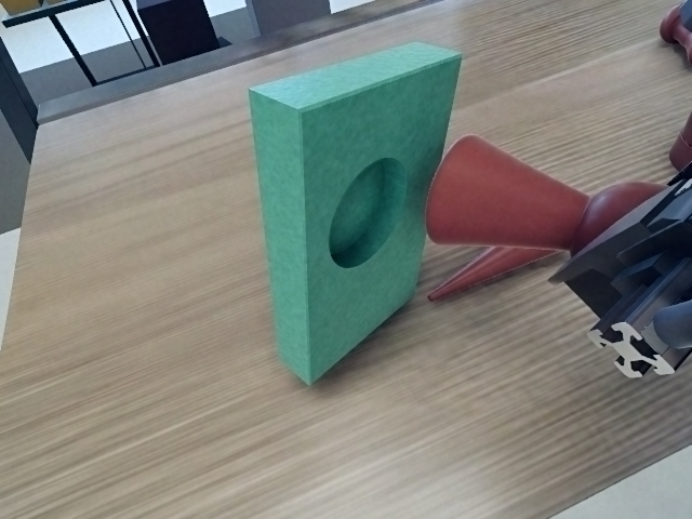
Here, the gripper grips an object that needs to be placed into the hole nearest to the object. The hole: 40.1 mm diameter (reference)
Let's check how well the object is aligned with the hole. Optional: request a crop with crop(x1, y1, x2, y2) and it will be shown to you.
crop(250, 50, 620, 420)
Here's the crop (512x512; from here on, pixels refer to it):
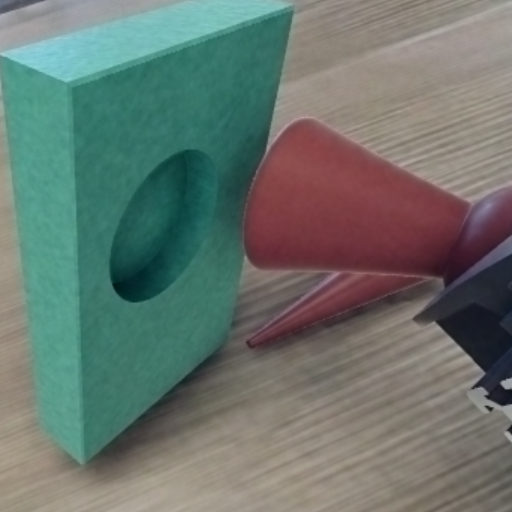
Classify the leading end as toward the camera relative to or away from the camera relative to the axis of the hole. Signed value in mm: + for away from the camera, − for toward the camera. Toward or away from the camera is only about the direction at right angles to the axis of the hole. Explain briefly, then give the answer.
Leading end at [279, 194], hole at [167, 229]
Gap along the axis ≈ 14.3 mm
Pushed straight in, it lands at [232, 173]
Its miss has a component of 33.3 px away from the camera
Scale that way ≈ 1.88 px/mm
Offset = 33.3 / 1.88 = 17.7 mm
So: 17.7
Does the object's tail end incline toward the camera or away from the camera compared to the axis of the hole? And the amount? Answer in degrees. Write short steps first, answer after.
If it were straight, the object would be seen about 68° from end-on
It's seen about 68° from end-on
Its tail end leans 68 - 68 = 0°
So: 0°
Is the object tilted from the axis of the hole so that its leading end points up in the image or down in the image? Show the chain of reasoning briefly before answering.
Leading end at [279, 194]
30 mm back along its center line: [401, 229]
If it were straight, that would be at [394, 244]
The difference has a component of 16.5 px up in the image
At about 4.64 px/mm, that's 16.5 / 4.64 = 3.6 mm
Its tail end leans asin(3.6 / 30) = 7° that way, so its leading end points down in the image
So: Down
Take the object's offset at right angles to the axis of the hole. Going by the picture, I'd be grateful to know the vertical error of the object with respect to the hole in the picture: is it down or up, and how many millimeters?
Up, 19.5 mm
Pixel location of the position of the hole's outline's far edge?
[202, 241]
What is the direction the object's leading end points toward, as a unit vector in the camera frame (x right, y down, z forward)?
[-0.77, -0.35, 0.53]
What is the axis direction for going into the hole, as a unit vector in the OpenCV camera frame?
[-0.73, -0.46, 0.50]
